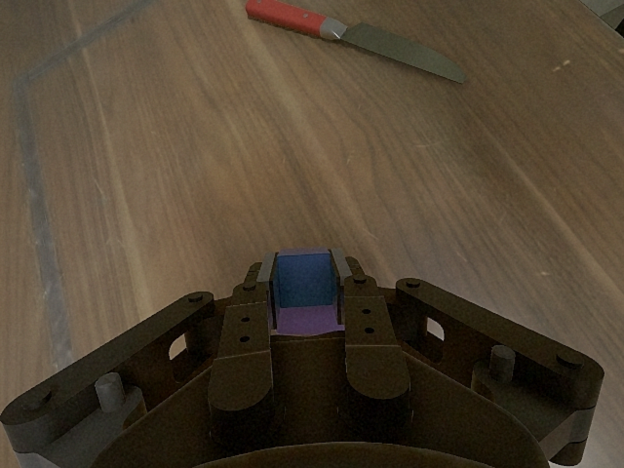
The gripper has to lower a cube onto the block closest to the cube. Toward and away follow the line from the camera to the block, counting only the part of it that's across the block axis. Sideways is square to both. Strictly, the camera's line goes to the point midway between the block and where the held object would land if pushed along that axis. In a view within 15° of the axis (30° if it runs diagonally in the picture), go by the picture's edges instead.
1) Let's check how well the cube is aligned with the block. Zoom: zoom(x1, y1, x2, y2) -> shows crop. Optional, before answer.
zoom(180, 170, 380, 370)
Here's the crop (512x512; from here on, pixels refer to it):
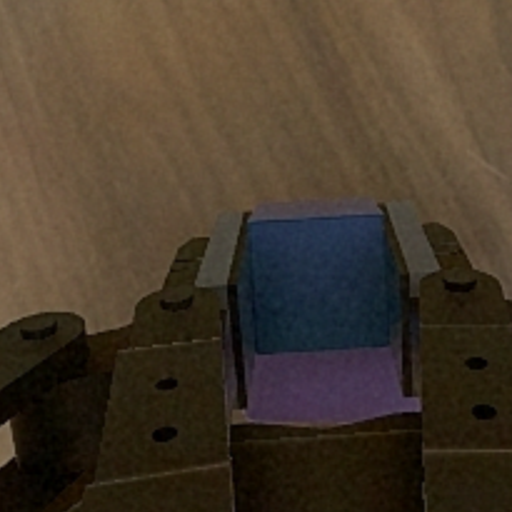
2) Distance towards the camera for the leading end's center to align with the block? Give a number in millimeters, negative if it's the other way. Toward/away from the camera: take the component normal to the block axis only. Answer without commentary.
6
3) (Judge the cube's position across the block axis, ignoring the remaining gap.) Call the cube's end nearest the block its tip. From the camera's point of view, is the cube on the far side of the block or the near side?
The far side
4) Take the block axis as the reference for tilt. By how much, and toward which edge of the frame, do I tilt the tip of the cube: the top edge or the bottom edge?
12° toward the bottom edge
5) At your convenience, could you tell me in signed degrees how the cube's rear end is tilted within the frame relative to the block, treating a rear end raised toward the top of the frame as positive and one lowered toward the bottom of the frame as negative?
-12°
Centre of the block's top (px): (331, 324)
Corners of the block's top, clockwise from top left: (246, 238), (419, 229), (425, 421), (242, 420)
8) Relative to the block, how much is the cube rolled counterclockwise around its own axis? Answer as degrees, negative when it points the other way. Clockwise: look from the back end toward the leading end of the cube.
1
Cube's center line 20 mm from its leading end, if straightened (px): (290, 241)
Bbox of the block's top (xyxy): [242, 229, 425, 421]
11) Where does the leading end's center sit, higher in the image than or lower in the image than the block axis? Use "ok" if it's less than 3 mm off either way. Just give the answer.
Higher
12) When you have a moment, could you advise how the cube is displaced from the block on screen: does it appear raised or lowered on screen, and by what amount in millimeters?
Raised, 12 mm
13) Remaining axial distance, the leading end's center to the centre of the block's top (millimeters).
Can't tell exactly from nearly end-on: probably 0 to 12 mm. A side view would settle it.
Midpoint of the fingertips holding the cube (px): (318, 265)
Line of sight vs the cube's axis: 12°
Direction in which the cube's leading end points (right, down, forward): [-0.04, -0.09, 1.00]
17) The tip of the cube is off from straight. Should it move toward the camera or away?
toward
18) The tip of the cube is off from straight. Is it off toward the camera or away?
away
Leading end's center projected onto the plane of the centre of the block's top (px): (328, 263)
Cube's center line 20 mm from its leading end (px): (318, 279)
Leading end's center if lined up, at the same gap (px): (319, 321)
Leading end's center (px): (317, 257)
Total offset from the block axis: 13 mm
